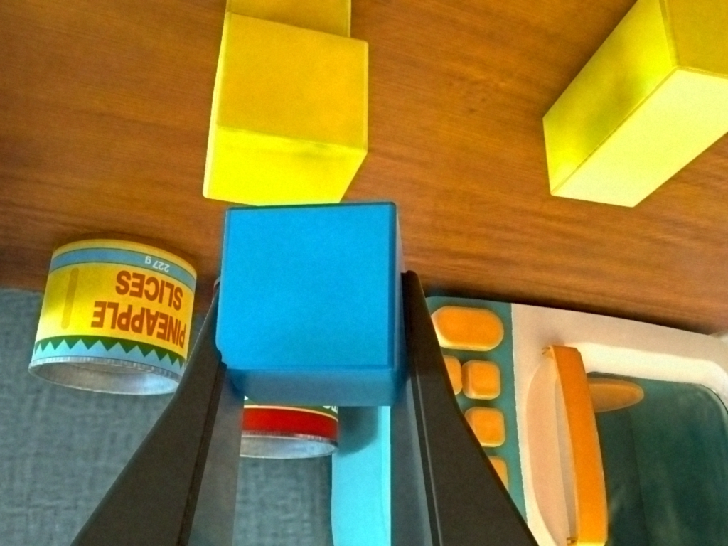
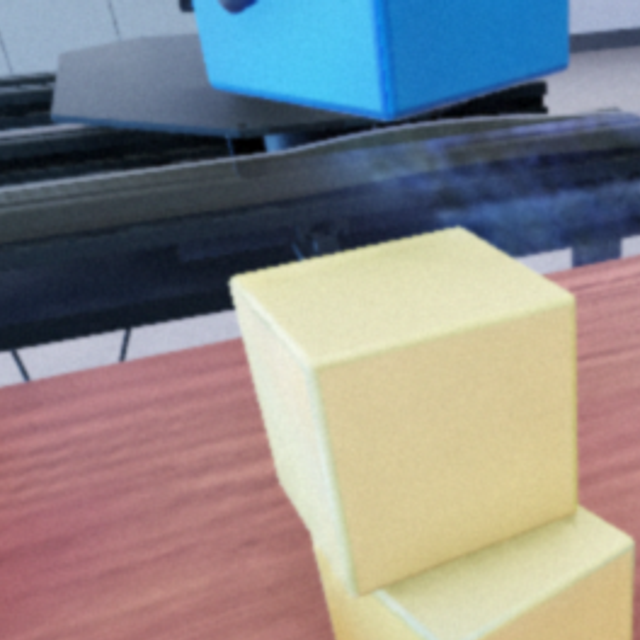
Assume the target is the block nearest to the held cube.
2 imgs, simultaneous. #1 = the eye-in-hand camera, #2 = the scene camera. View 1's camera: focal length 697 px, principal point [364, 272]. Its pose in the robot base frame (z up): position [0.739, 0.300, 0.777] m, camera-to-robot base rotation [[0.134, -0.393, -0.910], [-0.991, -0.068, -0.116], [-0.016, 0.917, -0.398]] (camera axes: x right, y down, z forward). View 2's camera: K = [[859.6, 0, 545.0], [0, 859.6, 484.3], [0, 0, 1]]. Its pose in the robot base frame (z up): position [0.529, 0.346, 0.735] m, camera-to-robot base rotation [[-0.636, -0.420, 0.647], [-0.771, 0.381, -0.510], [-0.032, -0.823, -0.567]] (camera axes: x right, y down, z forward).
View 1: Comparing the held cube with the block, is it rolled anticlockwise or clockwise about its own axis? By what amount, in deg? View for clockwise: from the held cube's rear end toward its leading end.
anticlockwise, 22 deg
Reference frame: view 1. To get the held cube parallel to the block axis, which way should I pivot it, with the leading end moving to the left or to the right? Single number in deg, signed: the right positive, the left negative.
0
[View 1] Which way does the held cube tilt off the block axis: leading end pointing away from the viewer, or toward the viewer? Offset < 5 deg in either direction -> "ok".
ok
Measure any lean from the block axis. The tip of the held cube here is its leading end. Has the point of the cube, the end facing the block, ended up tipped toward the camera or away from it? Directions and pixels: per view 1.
Toward the camera
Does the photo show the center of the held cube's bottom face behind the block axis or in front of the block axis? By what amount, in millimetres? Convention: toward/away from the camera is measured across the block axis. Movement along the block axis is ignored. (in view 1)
in front, 11 mm
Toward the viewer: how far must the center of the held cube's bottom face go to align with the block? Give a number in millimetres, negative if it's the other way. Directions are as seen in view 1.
-11
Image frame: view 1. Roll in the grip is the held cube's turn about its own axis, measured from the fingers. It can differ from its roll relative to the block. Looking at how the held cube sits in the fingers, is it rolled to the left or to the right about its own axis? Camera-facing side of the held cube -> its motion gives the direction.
left
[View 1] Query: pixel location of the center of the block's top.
[279, 177]
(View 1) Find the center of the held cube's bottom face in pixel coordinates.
[322, 236]
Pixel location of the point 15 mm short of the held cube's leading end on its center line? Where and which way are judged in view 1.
[319, 312]
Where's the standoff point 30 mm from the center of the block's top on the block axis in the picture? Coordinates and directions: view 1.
[269, 310]
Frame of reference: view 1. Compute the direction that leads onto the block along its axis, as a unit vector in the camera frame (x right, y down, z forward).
[0.02, -0.92, 0.40]
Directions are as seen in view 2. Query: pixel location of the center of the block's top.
[396, 283]
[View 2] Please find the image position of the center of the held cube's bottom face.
[394, 80]
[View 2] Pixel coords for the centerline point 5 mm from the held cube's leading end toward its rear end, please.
[388, 30]
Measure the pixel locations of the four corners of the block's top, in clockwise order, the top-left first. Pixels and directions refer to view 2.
[223, 274], [461, 223], [584, 293], [304, 369]
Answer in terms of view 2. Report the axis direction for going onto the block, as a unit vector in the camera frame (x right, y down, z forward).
[0.03, 0.82, 0.57]
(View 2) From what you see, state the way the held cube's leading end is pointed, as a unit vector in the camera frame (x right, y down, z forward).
[0.01, 0.81, 0.59]
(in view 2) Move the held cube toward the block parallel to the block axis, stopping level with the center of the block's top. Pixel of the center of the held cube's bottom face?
[413, 241]
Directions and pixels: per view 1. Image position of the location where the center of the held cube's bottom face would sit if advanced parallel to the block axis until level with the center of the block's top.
[326, 153]
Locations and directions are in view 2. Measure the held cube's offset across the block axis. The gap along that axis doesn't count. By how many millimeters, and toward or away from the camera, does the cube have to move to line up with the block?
14 mm toward the camera.
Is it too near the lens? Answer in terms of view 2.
No
